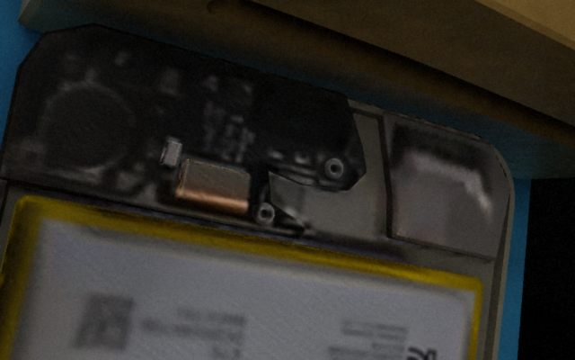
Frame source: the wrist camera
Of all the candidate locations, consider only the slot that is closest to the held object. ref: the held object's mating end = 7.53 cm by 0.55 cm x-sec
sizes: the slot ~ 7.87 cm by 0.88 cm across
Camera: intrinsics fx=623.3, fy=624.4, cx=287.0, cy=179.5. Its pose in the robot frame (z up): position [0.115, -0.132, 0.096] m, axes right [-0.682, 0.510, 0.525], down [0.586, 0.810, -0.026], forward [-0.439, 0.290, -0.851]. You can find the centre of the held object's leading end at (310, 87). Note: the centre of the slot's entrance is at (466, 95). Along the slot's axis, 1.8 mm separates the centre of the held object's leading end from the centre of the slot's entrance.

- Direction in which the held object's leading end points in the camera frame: [0.17, -0.97, 0.14]
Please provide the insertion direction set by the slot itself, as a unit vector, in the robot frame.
[-0.74, -0.68, 0.00]
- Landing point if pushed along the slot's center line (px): (312, 75)
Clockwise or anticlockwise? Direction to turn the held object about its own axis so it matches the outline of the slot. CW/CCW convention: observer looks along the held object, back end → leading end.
Clockwise
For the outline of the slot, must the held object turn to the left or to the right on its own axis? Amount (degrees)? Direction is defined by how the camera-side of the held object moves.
Right, 10°
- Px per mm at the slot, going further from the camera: 2.3
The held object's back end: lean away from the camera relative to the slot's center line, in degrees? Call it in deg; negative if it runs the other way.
-1
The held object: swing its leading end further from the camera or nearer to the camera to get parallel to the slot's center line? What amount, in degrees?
Nearer, 1°
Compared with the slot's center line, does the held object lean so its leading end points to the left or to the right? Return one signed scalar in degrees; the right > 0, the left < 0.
1
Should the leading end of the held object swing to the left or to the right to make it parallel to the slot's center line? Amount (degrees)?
Left, 1°
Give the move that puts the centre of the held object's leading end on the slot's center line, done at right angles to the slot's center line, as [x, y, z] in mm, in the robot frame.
[-11.9, 12.9, 13.0]
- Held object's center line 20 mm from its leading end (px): (286, 224)
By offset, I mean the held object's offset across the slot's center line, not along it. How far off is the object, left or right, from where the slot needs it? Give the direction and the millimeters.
21.9 mm left
